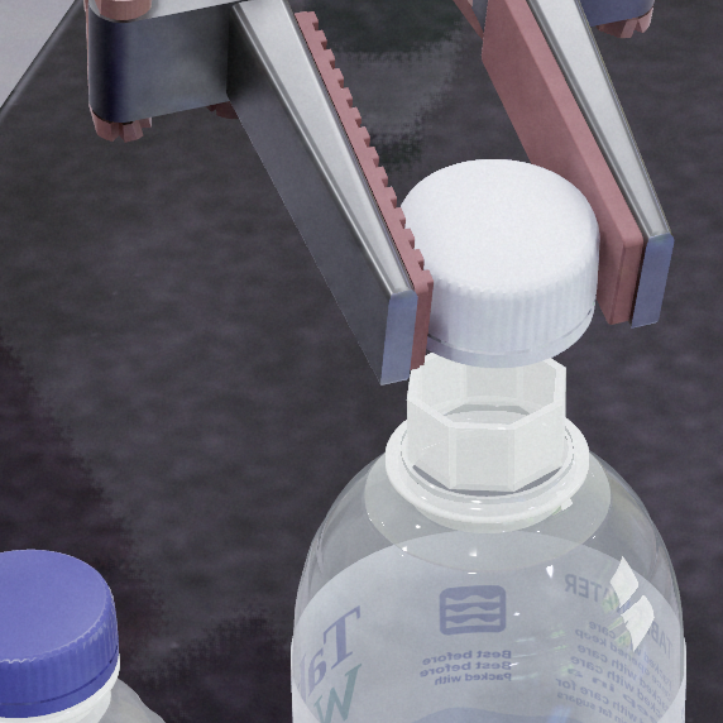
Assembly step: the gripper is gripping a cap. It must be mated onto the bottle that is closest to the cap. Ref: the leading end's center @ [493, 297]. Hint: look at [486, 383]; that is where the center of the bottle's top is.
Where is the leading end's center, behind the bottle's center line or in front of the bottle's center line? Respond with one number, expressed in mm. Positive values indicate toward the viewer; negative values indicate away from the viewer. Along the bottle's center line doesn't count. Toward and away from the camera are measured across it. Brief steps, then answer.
Leading end at [493, 297], bottle at [486, 383]
Gap along the axis ≈ 14.2 mm
Pushed straight on, it lands at [493, 375]
Its miss has a component of 7.9 px away from the viewer
Scale that way ≈ 3.83 px/mm
Offset = 7.9 / 3.83 = 2.1 mm
Answer: -2.1

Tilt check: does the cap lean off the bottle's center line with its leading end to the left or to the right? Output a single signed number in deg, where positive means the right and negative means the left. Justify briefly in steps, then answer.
Leading end at [493, 297]
10 mm back along its center line: [496, 247]
If it were straight, that would be at [493, 240]
The difference has a component of 3.1 px to the right
At about 6.81 px/mm, that's 3.1 / 6.81 = 0.5 mm
Its top leans asin(0.5 / 10) = 3° that way, so its leading end points to the left
Answer: -3

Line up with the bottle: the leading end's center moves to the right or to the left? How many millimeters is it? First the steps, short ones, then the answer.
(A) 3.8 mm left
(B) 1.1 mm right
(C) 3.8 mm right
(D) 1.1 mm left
Leading end at [493, 297], bottle at [486, 383]
Gap along the axis ≈ 14.2 mm
Pushed straight on, it lands at [493, 375]
Its miss has a component of 7.1 px to the right
Scale that way ≈ 6.63 px/mm
Offset = 7.1 / 6.63 = 1.1 mm
Answer: D

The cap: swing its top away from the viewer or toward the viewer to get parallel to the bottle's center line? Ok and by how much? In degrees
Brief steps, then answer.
If it were straight, the cap would be seen about 56° from end-on
It's seen about 47° from end-on
Its top leans 56 - 47 = 9° toward the viewer, so its leading end points away from the viewer
Answer: 9° away
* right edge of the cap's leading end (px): [595, 299]
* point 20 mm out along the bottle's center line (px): [486, 272]
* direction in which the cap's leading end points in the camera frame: [-0.02, 0.71, 0.71]
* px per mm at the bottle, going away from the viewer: 3.8
